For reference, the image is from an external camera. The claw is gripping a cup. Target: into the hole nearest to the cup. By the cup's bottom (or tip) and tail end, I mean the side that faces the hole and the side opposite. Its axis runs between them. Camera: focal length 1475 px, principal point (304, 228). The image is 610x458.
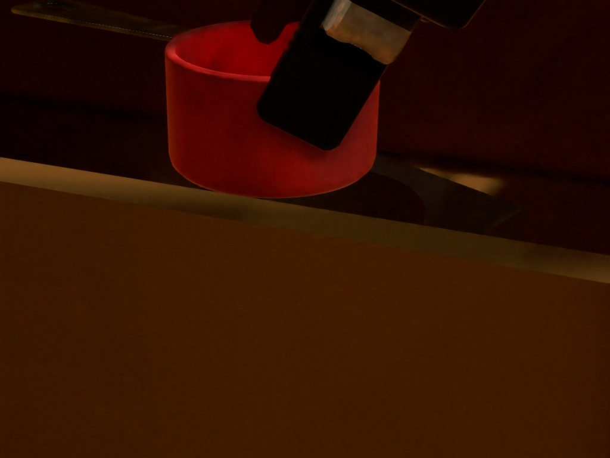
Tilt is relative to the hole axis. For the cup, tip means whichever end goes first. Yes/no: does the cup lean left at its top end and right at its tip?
no
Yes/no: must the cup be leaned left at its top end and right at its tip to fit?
yes
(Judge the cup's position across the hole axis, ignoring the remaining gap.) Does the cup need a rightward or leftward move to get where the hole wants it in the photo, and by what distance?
Rightward, 13.4 mm
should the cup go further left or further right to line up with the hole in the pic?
further right
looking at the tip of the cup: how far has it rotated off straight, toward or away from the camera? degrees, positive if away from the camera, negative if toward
-6°
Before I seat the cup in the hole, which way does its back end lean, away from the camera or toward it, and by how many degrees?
Away from the camera, by 6 degrees.
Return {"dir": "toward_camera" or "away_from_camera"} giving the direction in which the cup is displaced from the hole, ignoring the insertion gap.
{"dir": "toward_camera"}
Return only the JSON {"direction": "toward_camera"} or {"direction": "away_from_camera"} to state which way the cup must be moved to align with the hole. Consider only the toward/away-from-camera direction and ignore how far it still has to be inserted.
{"direction": "away_from_camera"}
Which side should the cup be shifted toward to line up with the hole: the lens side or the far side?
the far side
